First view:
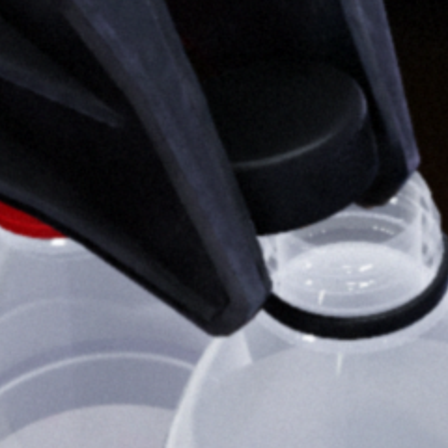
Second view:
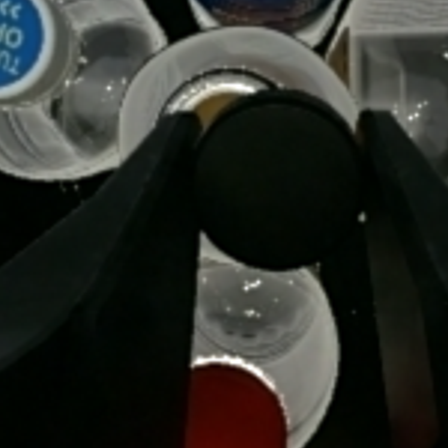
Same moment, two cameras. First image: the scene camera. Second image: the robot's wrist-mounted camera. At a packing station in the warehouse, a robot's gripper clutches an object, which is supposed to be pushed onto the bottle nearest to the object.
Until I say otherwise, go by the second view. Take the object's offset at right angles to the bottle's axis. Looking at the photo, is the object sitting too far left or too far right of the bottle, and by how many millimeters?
Too far right, 10 mm

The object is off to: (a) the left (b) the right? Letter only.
b

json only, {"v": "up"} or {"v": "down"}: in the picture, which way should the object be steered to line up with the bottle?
{"v": "up"}

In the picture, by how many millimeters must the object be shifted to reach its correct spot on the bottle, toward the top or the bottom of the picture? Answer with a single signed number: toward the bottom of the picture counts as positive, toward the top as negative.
-5 mm

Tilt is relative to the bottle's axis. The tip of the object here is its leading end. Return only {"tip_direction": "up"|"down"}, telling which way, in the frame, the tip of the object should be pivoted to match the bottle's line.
{"tip_direction": "down"}

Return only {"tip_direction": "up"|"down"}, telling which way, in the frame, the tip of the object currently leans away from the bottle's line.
{"tip_direction": "up"}

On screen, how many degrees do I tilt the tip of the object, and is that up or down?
11°, down
